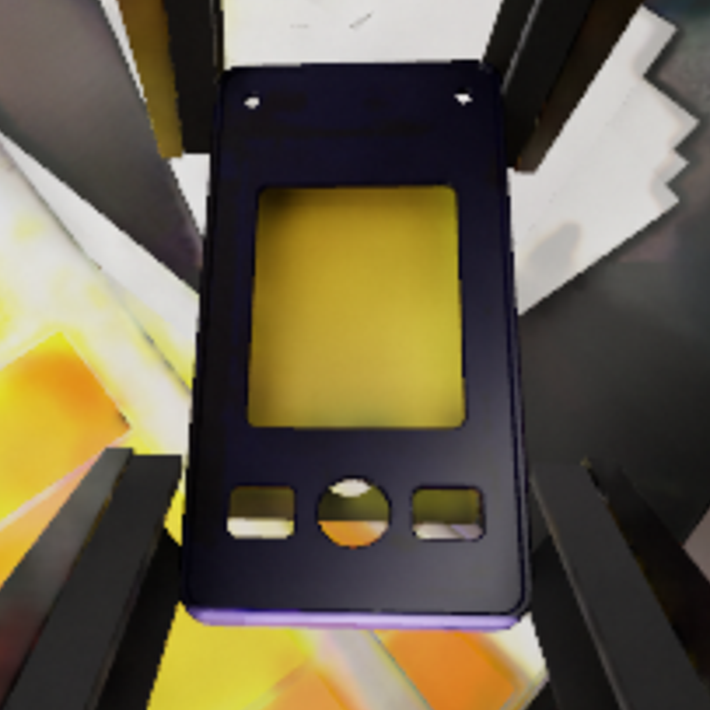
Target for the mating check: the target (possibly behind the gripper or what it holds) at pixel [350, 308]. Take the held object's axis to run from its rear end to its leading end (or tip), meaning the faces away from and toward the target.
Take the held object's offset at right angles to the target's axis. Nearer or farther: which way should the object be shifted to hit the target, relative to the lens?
Farther
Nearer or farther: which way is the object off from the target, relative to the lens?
Nearer
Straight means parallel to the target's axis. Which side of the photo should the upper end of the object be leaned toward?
The right.
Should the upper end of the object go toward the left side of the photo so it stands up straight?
No
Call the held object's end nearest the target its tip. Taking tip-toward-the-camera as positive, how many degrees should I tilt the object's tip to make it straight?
-4.4 degrees
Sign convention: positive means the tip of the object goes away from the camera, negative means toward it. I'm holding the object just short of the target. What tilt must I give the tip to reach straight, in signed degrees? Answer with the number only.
4.4
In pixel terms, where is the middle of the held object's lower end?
(355, 325)
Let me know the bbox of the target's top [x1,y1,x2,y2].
[216, 116, 480, 526]
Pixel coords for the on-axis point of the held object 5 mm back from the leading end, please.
(355, 311)
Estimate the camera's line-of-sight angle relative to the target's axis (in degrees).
23.8 degrees
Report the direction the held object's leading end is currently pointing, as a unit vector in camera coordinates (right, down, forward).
[0.07, 0.38, 0.92]
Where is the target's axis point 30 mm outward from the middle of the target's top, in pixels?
(366, 231)
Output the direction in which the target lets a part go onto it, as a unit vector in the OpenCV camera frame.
[-0.01, 0.29, 0.96]
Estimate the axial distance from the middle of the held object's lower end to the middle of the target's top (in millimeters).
11.6 mm
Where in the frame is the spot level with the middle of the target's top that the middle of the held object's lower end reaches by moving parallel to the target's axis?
(349, 349)
